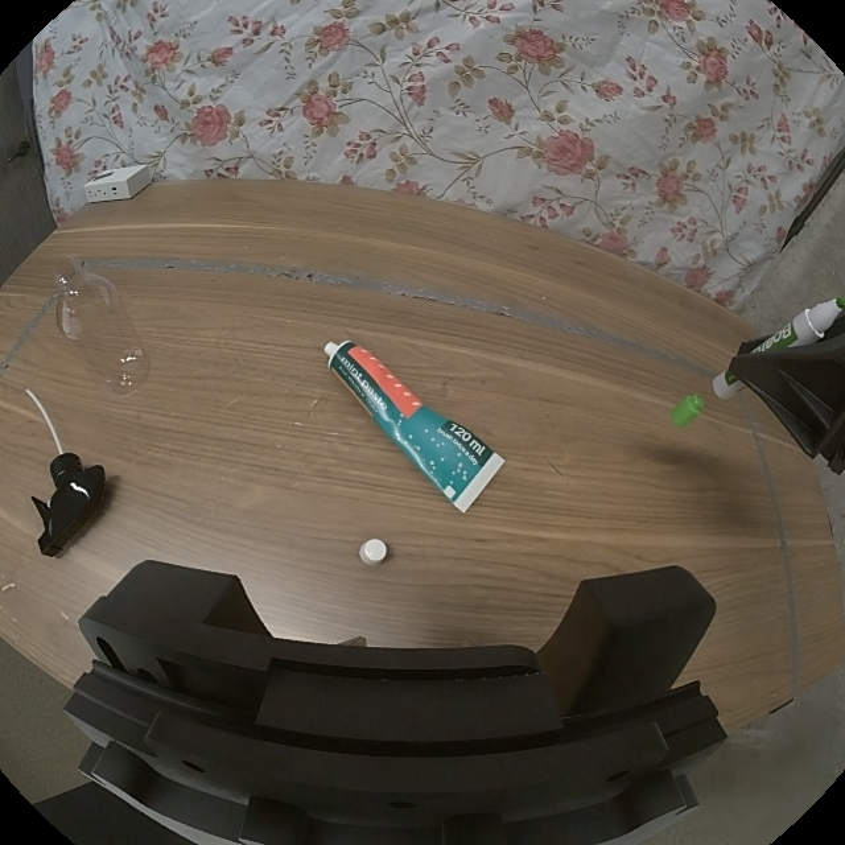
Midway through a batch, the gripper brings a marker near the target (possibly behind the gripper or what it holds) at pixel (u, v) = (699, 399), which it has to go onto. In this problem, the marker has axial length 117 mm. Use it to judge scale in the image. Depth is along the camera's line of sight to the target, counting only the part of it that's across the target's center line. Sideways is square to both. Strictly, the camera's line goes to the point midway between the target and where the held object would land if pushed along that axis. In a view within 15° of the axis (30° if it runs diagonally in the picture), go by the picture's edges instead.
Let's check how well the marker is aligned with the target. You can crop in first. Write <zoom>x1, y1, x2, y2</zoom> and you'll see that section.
<zoom>650, 320, 790, 460</zoom>
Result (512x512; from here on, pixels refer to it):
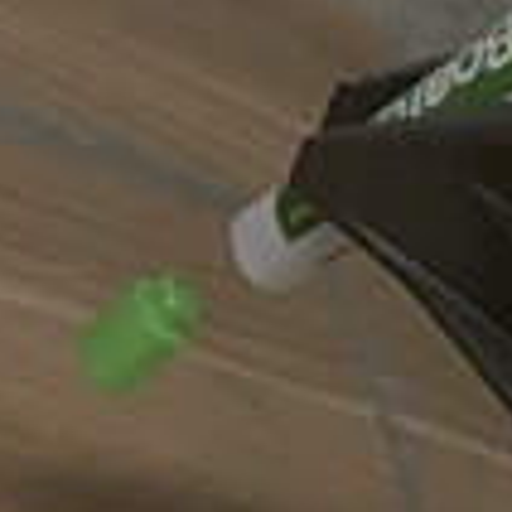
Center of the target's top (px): (182, 293)
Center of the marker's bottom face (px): (260, 252)
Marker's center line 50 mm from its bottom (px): (433, 136)
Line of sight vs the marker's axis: 51°
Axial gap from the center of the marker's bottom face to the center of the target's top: 2.3 cm
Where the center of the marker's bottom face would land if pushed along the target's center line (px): (189, 316)
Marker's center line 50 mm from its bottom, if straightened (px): (430, 90)
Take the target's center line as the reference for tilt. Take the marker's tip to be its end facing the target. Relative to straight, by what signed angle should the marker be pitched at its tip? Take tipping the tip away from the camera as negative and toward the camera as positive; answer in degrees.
+14°
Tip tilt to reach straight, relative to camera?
14° toward the camera.
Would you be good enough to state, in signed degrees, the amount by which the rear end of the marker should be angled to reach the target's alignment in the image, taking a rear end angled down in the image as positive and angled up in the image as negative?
-7°
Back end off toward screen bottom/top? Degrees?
Toward screen bottom, 7°
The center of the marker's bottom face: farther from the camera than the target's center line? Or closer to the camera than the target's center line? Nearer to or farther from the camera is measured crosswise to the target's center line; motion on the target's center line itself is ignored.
Closer
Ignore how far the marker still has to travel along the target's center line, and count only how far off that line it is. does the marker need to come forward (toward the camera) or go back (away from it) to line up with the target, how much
back, 4 mm
